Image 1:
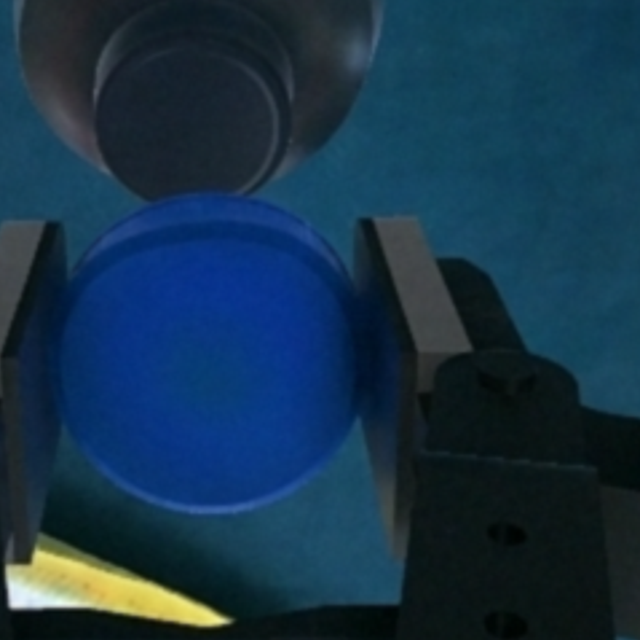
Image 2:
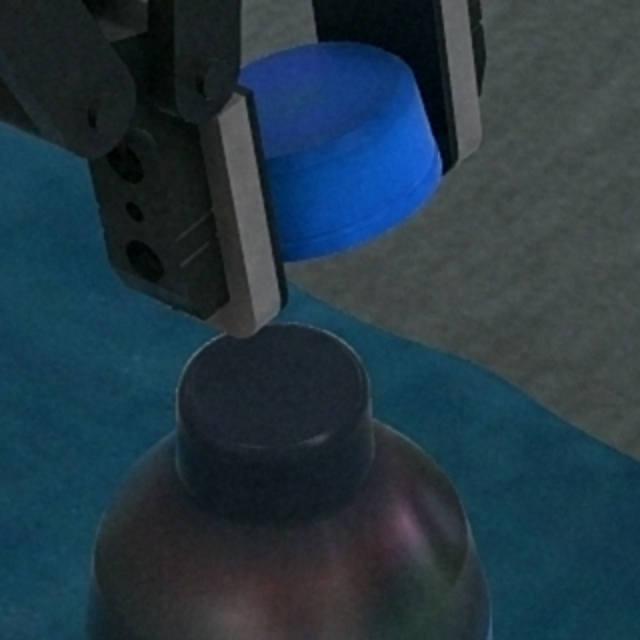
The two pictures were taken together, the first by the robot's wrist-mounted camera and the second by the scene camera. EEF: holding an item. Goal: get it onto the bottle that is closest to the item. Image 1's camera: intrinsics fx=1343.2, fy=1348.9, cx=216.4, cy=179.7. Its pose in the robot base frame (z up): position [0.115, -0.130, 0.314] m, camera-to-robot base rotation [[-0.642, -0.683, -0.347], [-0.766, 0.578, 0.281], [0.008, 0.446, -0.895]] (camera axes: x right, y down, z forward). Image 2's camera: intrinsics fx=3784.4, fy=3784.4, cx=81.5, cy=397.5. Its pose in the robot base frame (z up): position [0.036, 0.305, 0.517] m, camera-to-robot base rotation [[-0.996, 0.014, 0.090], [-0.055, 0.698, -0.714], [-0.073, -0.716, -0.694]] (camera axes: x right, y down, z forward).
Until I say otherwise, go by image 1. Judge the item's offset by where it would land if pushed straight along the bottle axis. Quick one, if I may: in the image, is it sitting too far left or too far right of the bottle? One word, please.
right

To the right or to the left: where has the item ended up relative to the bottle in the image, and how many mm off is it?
To the right, 2.1 mm

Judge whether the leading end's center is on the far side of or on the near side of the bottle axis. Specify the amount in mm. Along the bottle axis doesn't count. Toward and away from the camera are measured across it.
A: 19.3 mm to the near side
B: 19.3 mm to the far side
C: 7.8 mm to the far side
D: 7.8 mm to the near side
C

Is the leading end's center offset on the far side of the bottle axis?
yes

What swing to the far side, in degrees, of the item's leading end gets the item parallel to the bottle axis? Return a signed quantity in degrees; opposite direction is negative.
-17

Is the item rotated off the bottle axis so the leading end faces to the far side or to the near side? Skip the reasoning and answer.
far side
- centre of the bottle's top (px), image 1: (193, 130)
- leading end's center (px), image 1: (209, 330)
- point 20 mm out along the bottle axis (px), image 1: (192, 197)
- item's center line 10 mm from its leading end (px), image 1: (210, 355)
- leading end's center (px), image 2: (316, 194)
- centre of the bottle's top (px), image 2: (272, 382)
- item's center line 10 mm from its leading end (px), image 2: (297, 130)
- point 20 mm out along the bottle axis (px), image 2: (267, 277)
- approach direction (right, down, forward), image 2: [0.07, 0.72, 0.69]
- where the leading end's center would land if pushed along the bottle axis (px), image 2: (324, 398)
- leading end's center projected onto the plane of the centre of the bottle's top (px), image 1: (208, 181)

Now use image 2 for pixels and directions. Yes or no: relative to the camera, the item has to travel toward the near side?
No

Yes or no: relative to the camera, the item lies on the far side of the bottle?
No
